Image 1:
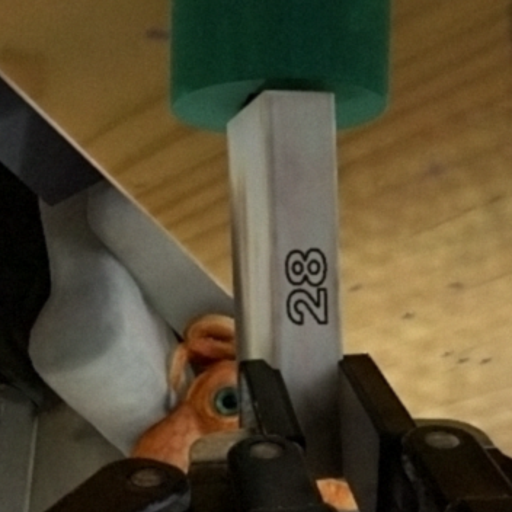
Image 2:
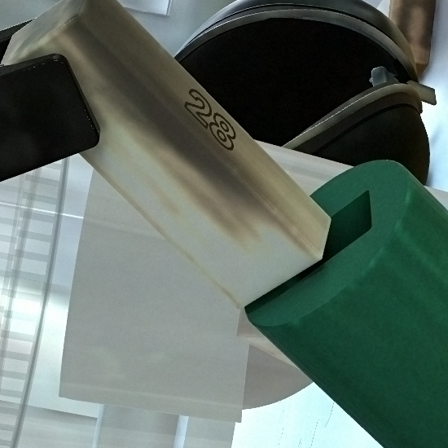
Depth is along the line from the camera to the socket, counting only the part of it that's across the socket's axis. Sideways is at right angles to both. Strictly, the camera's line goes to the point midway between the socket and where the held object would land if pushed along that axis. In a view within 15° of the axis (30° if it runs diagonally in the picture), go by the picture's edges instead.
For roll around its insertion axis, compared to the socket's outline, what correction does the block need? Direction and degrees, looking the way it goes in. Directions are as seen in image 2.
Counterclockwise 11°

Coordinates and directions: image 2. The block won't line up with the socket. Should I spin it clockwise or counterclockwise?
Spin it 11° counterclockwise.

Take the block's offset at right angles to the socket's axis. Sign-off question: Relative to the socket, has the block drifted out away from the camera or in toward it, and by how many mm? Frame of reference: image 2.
Out away from the camera, 2.0 mm

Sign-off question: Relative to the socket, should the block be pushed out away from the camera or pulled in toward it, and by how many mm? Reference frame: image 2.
In toward the camera, 2.0 mm

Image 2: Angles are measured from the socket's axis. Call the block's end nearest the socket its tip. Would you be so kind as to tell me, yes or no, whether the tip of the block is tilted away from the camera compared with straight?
No

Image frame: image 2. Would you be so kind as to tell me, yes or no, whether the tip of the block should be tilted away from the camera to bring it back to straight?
Yes

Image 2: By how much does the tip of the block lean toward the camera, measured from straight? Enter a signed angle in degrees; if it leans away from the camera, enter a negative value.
3°

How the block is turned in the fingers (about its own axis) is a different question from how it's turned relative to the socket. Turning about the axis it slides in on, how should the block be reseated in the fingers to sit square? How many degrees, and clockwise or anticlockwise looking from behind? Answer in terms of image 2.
12 degrees anticlockwise

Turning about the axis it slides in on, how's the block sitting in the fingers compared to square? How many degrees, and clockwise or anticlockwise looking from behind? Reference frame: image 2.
12 degrees clockwise

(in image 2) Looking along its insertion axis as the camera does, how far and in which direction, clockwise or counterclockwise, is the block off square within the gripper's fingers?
It's 12° clockwise off square in the fingers.

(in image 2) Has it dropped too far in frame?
Yes
